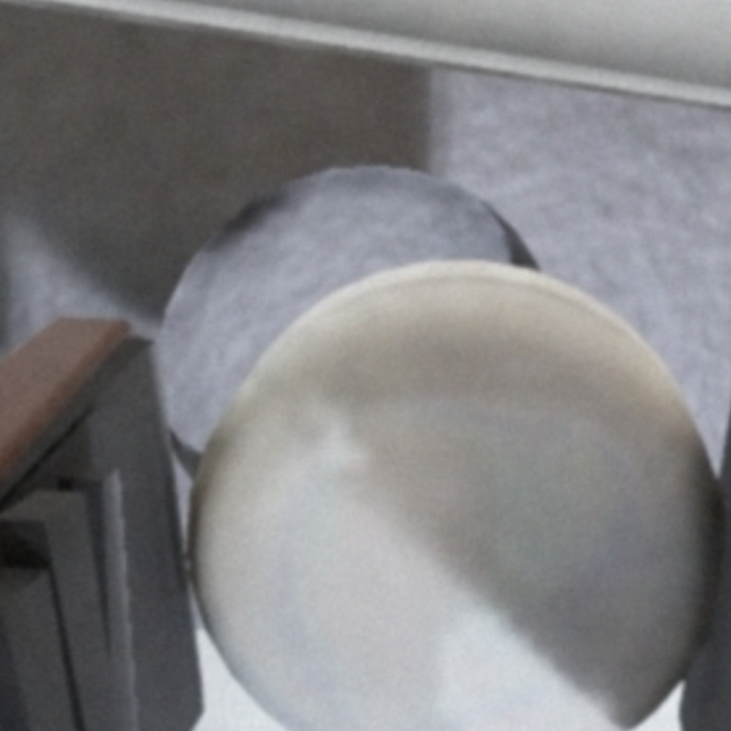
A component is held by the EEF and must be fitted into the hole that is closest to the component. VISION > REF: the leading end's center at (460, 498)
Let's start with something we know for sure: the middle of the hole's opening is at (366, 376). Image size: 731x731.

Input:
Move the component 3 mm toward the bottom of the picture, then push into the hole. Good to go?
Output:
No. Swing the component's rear end 20 deg right and 8 deg toward the bottom of the picture, pivoting on its leading end. Then make that move, and slide it straight in.
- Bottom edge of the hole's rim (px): (374, 548)
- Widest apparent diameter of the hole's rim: 410 px
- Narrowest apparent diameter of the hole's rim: 373 px
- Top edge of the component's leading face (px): (462, 256)
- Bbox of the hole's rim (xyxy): [155, 165, 555, 550]
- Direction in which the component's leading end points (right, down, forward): [0.03, -0.40, 0.91]

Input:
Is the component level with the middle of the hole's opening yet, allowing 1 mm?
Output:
No
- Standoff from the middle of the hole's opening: 29 mm
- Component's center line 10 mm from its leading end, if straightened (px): (512, 577)
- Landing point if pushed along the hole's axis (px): (360, 344)
